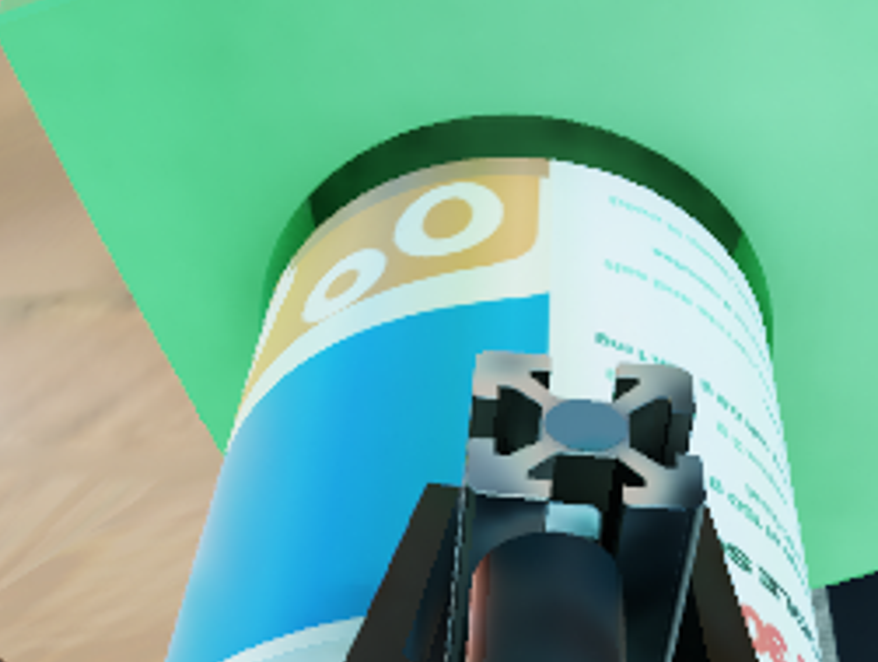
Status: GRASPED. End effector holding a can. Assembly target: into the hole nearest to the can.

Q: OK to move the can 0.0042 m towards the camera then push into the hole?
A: Yes. It's already straight, so go ahead.
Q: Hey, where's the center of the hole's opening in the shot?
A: (515, 343)
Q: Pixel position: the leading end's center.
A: (514, 376)
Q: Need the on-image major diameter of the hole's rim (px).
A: 513 px
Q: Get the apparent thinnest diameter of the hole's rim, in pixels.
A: 417 px
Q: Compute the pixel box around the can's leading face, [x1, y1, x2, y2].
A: [265, 155, 767, 561]
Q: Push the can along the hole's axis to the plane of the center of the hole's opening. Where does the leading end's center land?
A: (514, 369)
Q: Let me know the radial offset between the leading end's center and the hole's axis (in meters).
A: 0.0042 m
